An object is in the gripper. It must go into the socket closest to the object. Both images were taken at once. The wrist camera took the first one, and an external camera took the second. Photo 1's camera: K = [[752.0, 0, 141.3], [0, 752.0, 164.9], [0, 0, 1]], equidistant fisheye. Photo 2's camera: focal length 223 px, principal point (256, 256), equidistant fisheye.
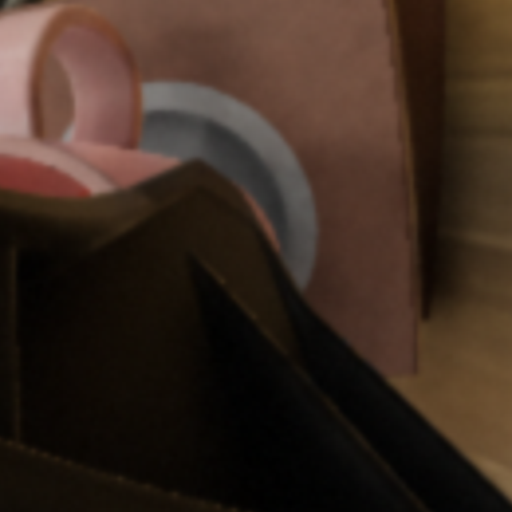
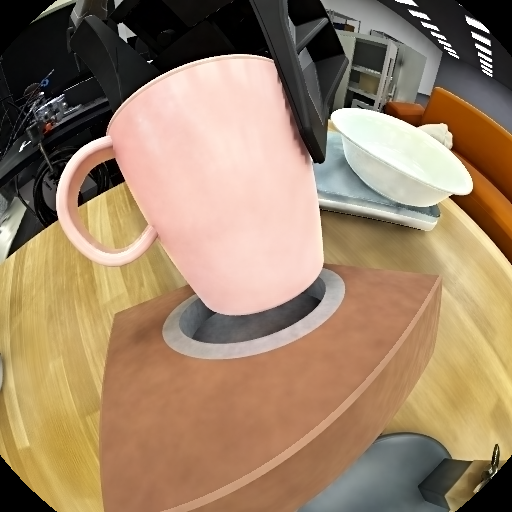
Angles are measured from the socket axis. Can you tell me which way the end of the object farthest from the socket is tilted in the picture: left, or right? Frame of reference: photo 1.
Left
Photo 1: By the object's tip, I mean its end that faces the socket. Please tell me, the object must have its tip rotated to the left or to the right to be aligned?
To the left.
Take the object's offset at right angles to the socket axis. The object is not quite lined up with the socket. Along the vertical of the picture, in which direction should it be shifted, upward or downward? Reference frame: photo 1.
Upward
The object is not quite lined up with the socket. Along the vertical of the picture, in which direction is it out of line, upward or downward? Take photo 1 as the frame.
Downward
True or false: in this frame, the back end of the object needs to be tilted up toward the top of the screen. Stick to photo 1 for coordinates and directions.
False
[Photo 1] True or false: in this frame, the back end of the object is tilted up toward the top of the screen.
True
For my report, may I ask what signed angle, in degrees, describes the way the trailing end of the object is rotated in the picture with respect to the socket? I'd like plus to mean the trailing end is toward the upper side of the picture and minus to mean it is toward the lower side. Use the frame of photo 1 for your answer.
+8°
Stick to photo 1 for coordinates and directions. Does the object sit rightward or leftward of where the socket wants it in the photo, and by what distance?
Rightward, 4.2 mm
